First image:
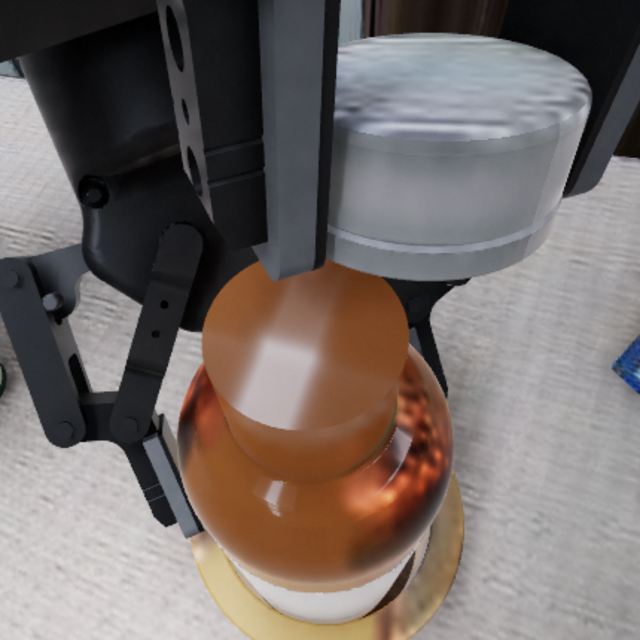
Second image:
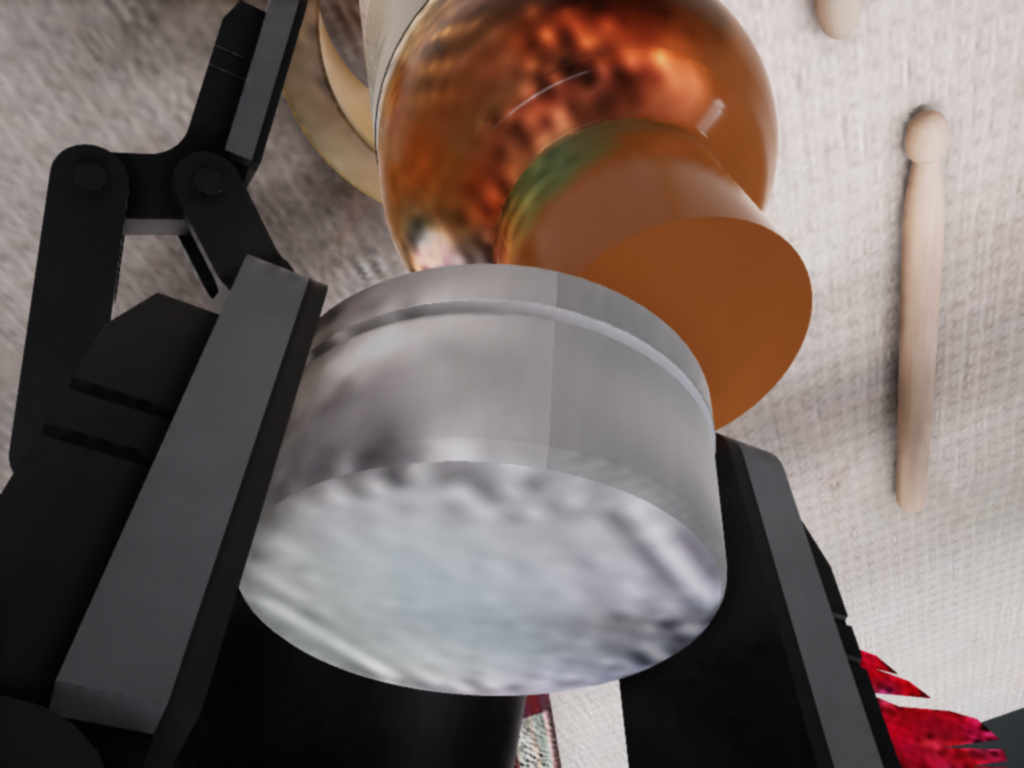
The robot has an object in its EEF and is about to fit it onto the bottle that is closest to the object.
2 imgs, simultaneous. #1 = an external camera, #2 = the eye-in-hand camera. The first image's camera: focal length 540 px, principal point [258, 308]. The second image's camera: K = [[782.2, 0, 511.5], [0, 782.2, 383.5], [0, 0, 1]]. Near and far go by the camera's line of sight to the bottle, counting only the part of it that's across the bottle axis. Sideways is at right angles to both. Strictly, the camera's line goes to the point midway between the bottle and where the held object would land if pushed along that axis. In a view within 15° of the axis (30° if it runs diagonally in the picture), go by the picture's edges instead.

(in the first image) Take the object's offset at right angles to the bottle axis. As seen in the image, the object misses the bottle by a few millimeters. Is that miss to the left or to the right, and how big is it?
To the right, 17 mm
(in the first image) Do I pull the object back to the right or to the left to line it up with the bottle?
left
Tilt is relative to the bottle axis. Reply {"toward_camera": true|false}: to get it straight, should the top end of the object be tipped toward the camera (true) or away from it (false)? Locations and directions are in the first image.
{"toward_camera": true}
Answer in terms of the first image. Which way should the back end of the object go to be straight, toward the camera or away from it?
Toward the camera, by 15°.
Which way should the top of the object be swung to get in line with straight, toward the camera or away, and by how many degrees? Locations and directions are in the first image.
Toward the camera, 15°
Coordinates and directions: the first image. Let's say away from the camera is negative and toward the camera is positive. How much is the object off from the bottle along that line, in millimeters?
-17 mm
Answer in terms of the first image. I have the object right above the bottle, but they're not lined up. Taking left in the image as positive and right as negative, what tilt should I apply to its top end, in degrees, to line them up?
2°
